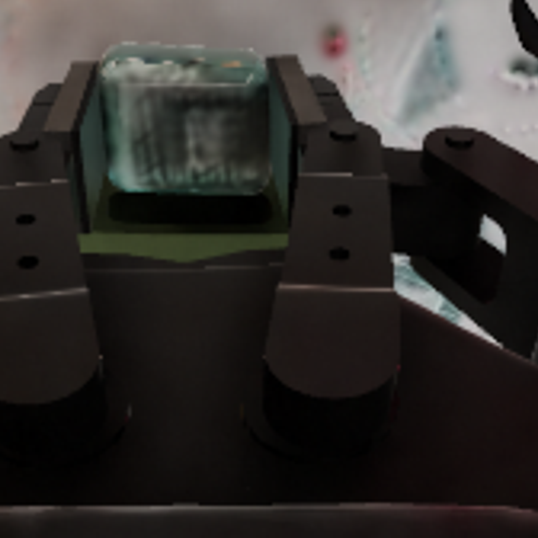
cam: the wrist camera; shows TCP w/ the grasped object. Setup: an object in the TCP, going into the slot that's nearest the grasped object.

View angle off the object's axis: 60 degrees
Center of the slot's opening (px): x=189, y=206
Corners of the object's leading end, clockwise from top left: x=118, y=165, x=259, y=170, x=264, y=199, x=112, y=194
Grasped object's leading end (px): x=188, y=182
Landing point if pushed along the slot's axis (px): x=188, y=206
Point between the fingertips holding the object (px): x=185, y=110
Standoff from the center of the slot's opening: 6.1 mm
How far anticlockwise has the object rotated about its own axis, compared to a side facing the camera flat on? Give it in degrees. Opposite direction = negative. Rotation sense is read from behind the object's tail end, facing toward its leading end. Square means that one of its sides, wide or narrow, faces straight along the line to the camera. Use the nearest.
0
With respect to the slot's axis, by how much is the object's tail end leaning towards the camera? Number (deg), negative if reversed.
+6
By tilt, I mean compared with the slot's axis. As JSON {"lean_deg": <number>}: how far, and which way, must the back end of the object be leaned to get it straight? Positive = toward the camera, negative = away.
{"lean_deg": -6}
